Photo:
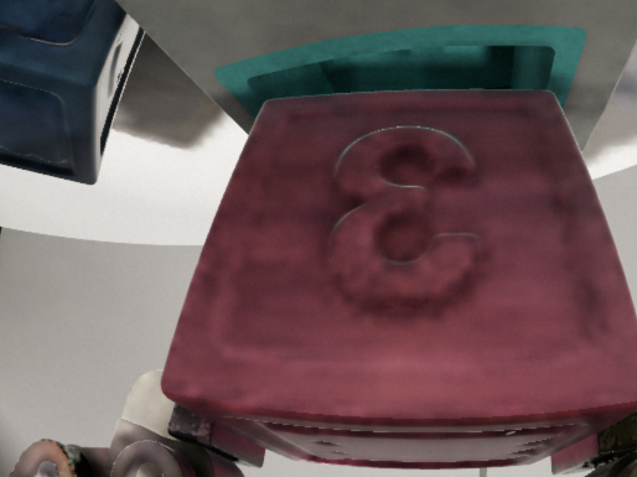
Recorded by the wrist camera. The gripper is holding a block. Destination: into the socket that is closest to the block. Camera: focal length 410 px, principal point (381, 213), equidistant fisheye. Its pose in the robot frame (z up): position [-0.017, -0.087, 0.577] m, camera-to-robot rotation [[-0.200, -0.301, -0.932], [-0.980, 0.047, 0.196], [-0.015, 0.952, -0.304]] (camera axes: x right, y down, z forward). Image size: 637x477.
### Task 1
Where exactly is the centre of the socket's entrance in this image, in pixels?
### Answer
(413, 133)
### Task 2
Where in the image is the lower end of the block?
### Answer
(413, 191)
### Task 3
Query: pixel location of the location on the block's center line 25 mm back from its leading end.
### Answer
(411, 293)
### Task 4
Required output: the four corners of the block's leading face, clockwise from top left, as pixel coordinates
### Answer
(262, 96), (555, 86), (513, 258), (319, 260)
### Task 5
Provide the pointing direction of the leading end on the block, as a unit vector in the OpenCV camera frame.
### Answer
[0.06, -0.76, 0.65]
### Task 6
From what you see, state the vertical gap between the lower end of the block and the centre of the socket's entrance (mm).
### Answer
14
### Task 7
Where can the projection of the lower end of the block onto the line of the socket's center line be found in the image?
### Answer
(414, 191)
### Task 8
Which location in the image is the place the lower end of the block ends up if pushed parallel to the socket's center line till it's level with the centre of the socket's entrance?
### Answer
(412, 132)
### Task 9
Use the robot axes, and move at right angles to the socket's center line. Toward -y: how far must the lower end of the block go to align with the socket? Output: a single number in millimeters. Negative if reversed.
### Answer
0
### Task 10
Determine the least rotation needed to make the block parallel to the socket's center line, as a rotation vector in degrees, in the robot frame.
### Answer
[-2, -23, 0]
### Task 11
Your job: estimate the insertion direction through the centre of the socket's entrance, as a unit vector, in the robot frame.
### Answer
[0.00, 0.00, -1.00]
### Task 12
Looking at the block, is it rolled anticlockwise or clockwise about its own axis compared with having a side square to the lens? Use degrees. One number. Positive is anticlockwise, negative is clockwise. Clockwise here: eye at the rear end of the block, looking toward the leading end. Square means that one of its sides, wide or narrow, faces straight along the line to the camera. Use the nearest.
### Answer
2
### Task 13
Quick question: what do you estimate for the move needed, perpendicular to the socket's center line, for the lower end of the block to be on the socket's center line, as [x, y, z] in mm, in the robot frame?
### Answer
[-0.2, -0.2, 0.0]
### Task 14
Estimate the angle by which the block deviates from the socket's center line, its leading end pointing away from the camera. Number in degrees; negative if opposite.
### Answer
23
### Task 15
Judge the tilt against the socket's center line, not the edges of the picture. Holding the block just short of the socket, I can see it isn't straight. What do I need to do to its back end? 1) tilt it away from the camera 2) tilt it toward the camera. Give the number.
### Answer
1
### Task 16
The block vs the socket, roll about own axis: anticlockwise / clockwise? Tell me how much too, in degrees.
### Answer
6° clockwise
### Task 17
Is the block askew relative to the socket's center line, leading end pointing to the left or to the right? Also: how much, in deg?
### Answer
1° right
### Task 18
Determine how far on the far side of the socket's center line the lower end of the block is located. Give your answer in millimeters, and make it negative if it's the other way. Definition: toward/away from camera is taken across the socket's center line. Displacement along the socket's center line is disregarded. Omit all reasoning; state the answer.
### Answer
0
